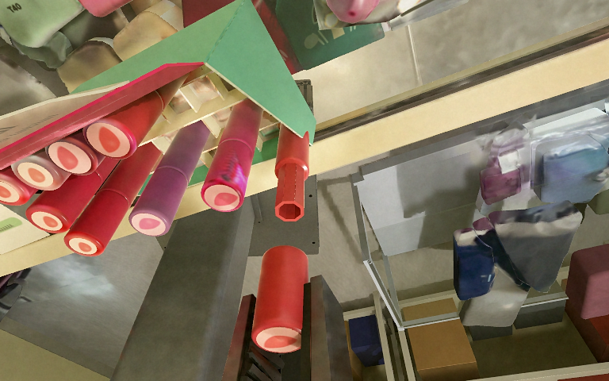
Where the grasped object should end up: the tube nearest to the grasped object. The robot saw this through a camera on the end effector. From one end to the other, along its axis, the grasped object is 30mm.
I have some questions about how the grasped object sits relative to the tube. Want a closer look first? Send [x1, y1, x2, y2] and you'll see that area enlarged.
[180, 120, 440, 380]
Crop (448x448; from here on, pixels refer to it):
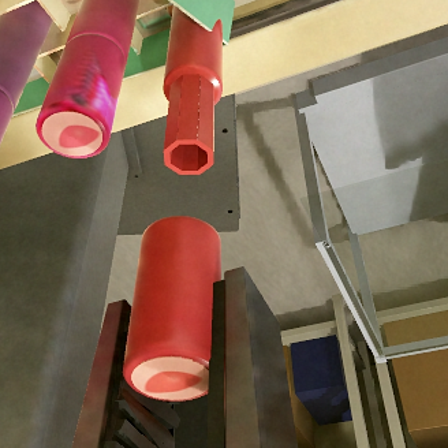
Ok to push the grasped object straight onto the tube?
No. Swing the grasped object's rear end 4° away from the viewer, pivoting on its leading end. Then guide it straight on.
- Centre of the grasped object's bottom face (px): (181, 242)
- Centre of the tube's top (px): (188, 158)
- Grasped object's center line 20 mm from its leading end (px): (175, 325)
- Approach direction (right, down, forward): [0.01, -0.66, 0.75]
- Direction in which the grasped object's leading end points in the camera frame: [0.01, -0.60, 0.80]
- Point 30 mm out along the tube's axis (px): (182, 260)
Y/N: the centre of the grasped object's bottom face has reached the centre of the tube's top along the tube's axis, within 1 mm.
No
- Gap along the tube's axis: 25.0 mm
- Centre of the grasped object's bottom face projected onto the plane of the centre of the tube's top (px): (186, 159)
